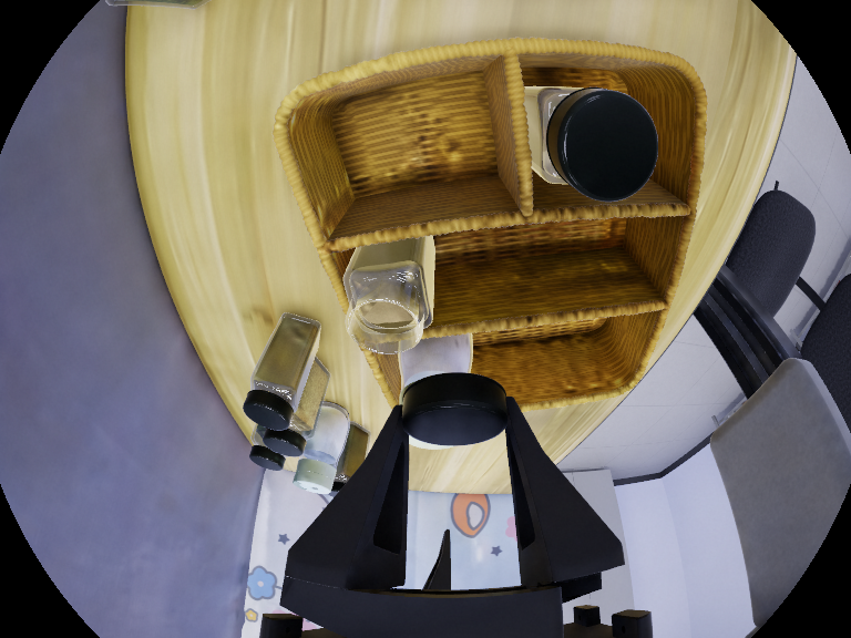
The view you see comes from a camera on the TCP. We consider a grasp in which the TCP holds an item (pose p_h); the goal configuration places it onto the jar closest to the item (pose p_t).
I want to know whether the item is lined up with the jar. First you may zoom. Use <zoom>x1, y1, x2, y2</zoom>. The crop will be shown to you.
<zoom>270, 220, 590, 540</zoom>
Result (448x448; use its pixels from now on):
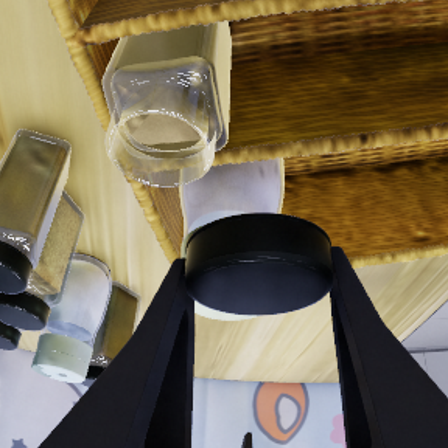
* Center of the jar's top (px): (158, 152)

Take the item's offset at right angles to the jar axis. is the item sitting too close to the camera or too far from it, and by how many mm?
too far from the camera, 7.0 mm

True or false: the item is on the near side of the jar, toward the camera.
False
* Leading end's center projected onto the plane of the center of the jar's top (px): (256, 174)
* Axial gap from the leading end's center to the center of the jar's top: 32.3 mm
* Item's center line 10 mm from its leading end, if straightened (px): (259, 280)
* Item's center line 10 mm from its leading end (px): (259, 281)
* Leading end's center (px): (258, 251)
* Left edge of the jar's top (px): (103, 147)
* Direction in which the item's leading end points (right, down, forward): [0.03, -0.73, 0.68]
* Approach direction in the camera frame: [0.04, -0.66, 0.75]
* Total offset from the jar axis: 34.6 mm
